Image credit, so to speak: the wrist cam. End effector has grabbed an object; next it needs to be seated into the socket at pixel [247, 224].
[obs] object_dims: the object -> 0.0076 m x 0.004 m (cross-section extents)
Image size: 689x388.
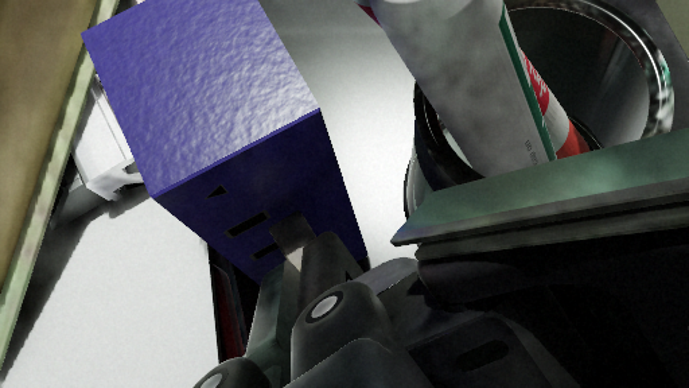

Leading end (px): (284, 219)
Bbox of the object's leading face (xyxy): [267, 208, 300, 230]
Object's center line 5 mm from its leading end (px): (296, 240)
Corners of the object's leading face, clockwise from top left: (267, 228), (298, 208), (300, 211), (270, 230)
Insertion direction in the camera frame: [-0.46, -0.82, 0.35]
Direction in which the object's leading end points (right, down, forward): [-0.53, -0.82, 0.20]
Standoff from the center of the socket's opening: 3.2 mm
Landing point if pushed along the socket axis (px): (277, 207)
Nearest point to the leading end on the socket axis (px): (254, 237)

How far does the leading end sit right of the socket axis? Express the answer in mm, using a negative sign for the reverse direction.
7.2

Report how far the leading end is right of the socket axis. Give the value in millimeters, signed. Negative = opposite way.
7.2

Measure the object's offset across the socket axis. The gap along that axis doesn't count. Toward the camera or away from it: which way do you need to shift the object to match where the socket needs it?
Away

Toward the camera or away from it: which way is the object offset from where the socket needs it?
Toward

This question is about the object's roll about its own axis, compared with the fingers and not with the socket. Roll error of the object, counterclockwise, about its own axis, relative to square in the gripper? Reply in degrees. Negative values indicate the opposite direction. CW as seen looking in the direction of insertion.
-9

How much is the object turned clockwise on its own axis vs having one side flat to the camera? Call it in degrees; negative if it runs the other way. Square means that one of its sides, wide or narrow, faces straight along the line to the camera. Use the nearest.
-4

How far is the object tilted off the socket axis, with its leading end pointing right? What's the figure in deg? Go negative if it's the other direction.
-5

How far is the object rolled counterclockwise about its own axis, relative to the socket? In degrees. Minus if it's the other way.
2

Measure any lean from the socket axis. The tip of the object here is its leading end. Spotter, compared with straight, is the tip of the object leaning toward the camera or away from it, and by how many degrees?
Toward the camera, 8°

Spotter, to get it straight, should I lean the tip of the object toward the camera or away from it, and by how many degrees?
Away from the camera, 8°
